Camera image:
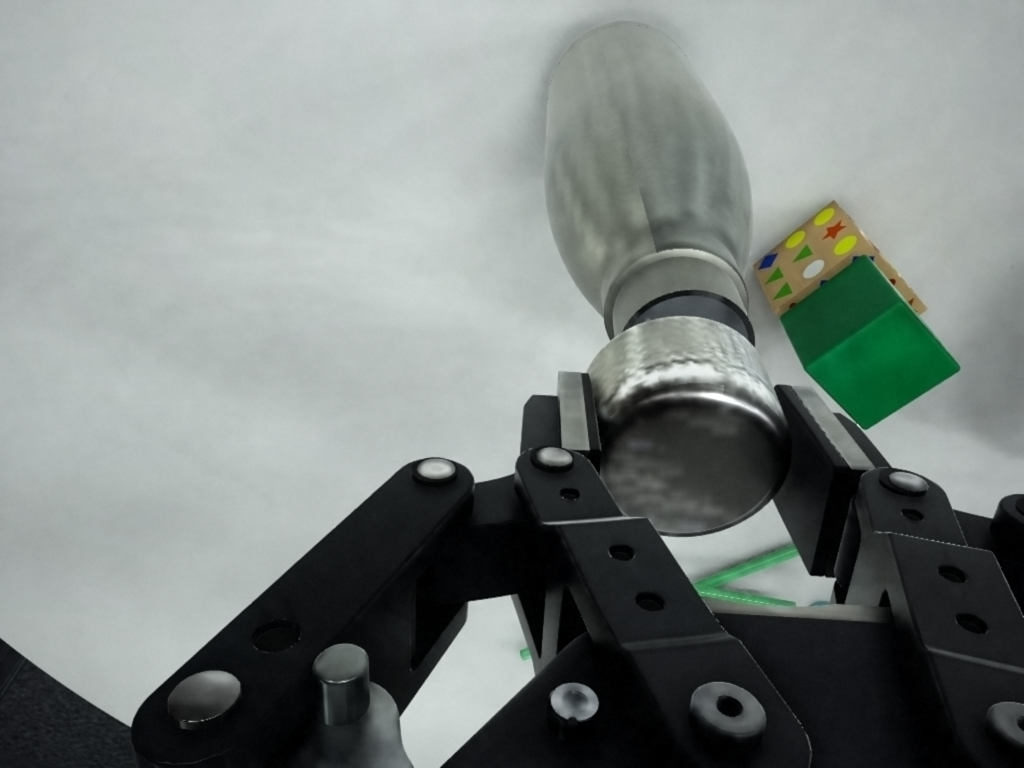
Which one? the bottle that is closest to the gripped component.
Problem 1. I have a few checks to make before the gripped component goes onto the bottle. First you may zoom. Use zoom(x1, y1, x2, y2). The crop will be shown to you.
zoom(490, 240, 840, 590)
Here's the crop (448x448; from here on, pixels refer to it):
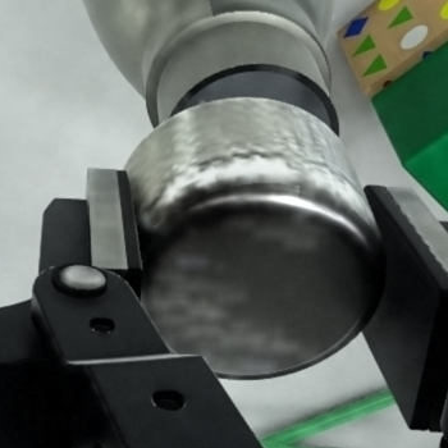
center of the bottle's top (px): (250, 142)
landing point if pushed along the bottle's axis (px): (220, 137)
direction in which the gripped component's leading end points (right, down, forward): [0.04, -0.57, 0.82]
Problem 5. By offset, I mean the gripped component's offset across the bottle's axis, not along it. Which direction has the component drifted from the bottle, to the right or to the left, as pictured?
It has drifted to the left.
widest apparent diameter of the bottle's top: 179 px
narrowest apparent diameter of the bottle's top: 146 px
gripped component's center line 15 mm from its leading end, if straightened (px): (245, 248)
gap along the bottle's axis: 18.6 mm
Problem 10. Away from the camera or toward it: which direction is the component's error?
Toward the camera.
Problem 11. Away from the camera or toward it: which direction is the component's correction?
Away from the camera.
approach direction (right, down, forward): [0.04, -0.56, 0.83]
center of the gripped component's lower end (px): (232, 194)
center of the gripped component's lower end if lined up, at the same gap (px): (265, 199)
